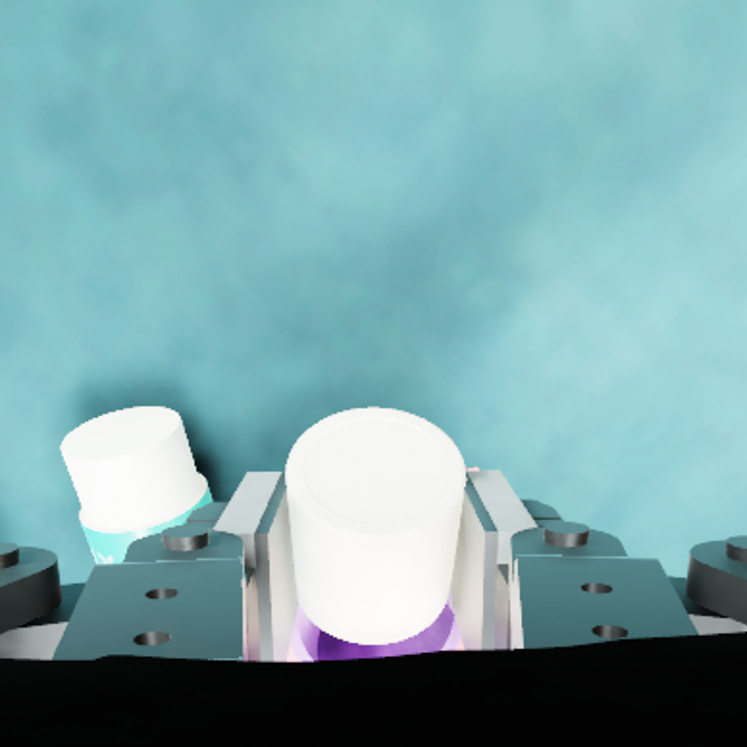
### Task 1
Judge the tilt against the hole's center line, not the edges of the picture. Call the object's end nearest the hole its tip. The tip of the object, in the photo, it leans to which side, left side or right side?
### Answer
left
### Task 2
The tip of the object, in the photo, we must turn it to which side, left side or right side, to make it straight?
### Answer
right
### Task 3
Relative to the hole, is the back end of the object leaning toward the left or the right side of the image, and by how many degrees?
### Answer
Toward the right side, 13 degrees
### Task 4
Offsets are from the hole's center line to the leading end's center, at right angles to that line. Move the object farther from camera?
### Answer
No
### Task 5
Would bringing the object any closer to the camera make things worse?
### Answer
No
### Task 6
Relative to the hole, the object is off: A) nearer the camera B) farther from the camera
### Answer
B
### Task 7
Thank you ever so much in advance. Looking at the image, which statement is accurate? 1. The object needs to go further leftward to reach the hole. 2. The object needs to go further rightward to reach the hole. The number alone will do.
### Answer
1
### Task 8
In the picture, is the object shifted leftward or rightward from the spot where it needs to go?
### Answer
It's shifted rightward.
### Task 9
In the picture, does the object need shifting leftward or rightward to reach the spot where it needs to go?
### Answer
It needs shifting leftward.
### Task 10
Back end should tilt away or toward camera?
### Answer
toward
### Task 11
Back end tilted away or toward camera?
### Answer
away
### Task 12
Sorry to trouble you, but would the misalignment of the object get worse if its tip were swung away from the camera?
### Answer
No
